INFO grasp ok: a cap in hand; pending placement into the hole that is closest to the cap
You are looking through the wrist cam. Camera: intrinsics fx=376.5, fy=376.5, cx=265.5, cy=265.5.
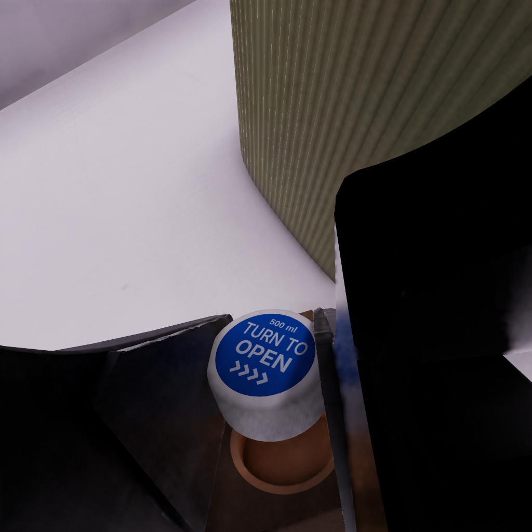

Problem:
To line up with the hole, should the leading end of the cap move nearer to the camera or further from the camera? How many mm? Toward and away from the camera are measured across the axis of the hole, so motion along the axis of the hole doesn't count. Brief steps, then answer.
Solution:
Leading end at (273, 385), hole at (286, 434)
Gap along the axis ≈ 30.0 mm
Pushed straight in, it lands at (289, 448)
Its miss has a component of 14.6 px nearer to the camera
Scale that way ≈ 2.92 px/mm
Offset = 14.6 / 2.92 = 5.0 mm
=> 5.0 mm further
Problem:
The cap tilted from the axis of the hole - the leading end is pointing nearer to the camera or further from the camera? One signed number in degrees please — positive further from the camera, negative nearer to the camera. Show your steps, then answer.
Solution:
Leading end at (273, 385)
10 mm back along its center line: (267, 362)
If it were straight, that would be at (267, 359)
The difference has a component of 3.0 px nearer to the camera
At about 2.93 px/mm, that's 3.0 / 2.93 = 1.0 mm
Its rear end leans asin(1.0 / 10) = 6° that way, so its leading end points further from the camera
=> 6
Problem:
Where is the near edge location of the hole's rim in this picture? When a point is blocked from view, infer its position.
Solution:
(298, 483)
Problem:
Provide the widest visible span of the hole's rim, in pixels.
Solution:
101
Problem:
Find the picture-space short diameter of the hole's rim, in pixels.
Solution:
91
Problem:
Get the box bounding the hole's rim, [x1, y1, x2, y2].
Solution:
[237, 392, 336, 485]
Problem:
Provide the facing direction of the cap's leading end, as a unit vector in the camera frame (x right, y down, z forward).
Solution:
[0.16, 0.77, 0.62]
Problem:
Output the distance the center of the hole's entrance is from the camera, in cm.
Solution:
13.4 cm
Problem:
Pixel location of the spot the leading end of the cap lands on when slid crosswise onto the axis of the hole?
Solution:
(270, 371)
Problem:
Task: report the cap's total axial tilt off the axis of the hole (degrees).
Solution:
6
